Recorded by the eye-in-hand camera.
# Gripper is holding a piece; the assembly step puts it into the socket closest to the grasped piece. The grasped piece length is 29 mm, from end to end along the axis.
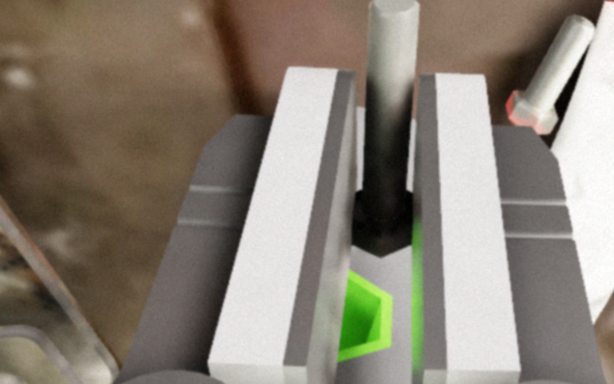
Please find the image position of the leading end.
(382, 233)
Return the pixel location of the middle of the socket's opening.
(337, 311)
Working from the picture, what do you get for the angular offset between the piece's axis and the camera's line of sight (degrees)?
48°
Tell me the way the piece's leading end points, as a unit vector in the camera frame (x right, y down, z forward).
[-0.07, 0.84, 0.55]
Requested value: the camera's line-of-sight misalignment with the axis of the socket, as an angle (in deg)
42°
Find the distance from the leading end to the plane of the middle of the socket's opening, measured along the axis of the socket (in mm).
14.5 mm
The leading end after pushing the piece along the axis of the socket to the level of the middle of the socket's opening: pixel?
(354, 314)
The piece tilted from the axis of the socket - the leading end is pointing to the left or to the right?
right
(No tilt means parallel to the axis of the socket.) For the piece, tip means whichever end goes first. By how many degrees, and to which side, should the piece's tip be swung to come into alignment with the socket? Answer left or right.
13 degrees, left
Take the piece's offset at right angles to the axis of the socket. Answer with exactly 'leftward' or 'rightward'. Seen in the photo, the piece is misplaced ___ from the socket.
rightward
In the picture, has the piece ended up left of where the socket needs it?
No
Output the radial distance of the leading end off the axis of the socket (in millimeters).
2.2 mm
